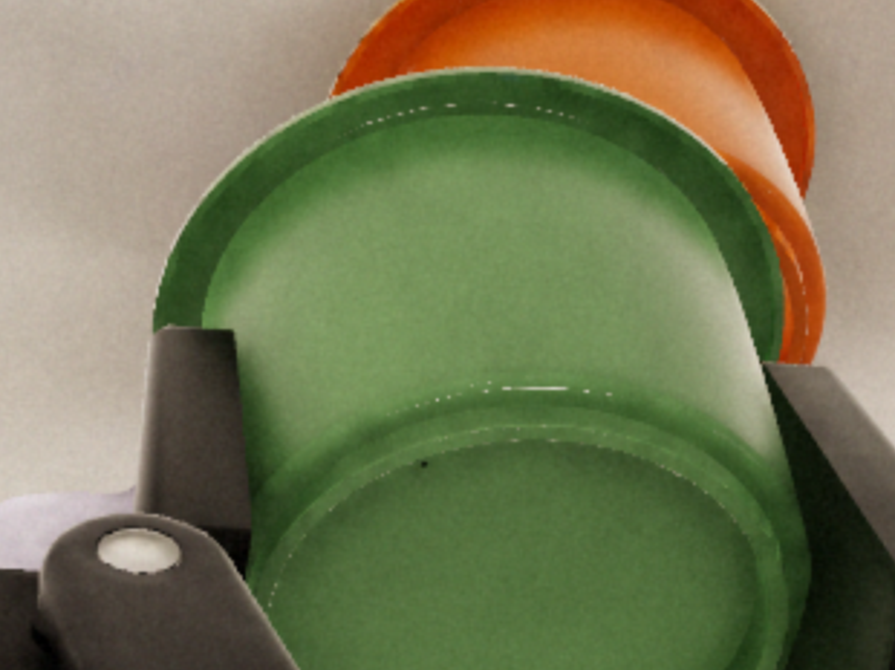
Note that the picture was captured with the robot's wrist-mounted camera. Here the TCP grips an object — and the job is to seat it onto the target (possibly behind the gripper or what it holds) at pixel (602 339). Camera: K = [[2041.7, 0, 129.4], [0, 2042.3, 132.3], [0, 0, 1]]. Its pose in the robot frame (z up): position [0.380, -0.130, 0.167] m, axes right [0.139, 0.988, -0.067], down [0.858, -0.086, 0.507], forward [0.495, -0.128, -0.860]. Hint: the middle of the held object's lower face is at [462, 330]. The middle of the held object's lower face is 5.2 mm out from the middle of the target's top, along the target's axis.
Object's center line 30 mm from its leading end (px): [504, 567]
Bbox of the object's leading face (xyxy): [152, 59, 776, 561]
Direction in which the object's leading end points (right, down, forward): [0.03, -0.52, 0.85]
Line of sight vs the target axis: 37°
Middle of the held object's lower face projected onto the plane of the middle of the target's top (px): [458, 296]
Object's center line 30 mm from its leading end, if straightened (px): [491, 563]

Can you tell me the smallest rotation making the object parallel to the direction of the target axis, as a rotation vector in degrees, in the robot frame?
[2, -1, 0]

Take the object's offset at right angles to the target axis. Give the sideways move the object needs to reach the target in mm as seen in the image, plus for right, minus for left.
+12.1 mm

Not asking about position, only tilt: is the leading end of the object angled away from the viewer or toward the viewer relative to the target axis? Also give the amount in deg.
Toward, 1°

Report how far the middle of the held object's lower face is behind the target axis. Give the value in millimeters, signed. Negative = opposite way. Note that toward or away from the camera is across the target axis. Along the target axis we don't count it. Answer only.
-7.2

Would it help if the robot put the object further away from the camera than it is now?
Yes

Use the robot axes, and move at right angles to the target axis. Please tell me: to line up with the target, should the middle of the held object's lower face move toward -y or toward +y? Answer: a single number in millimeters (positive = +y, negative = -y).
+12.7

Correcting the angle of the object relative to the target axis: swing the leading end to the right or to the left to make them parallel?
Right

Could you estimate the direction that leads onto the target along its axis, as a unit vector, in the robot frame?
[0.00, 0.00, -1.00]
